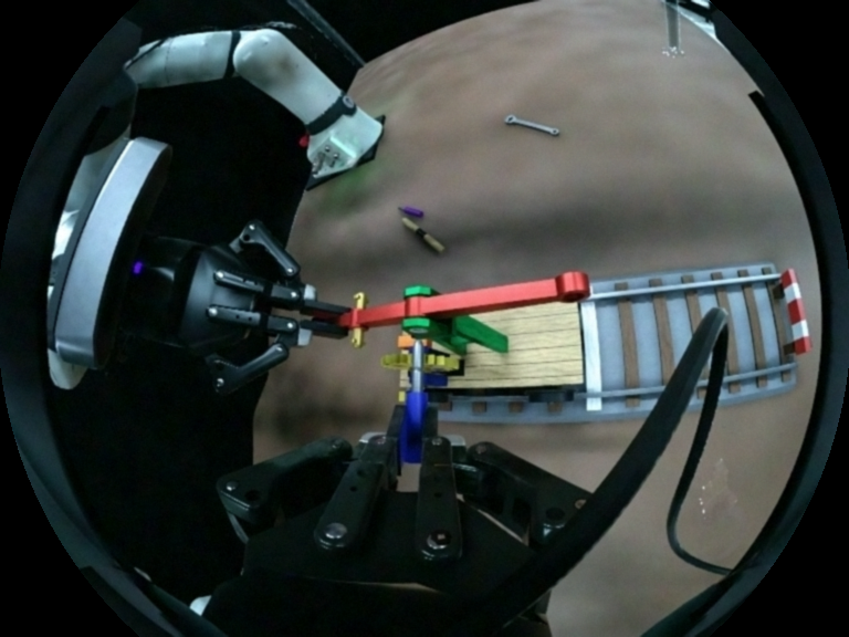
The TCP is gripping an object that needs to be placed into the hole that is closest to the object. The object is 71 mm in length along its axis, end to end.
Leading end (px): [418, 340]
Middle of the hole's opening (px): [418, 330]
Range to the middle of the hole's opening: 18.7 cm
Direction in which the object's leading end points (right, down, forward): [0.02, -0.94, 0.35]
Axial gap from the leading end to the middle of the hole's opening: 8 mm
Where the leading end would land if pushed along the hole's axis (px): [419, 327]
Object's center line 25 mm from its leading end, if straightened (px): [416, 382]

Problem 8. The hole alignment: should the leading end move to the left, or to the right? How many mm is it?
0 mm

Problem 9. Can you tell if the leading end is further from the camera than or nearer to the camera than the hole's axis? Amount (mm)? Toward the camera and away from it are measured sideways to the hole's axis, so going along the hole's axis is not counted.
Unclear from this view: somewhere between 16 mm nearer and 3 mm nearer. I'd look again from closer, or from another side.

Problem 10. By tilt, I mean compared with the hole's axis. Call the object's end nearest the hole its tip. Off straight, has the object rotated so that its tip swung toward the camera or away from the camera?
Away from the camera
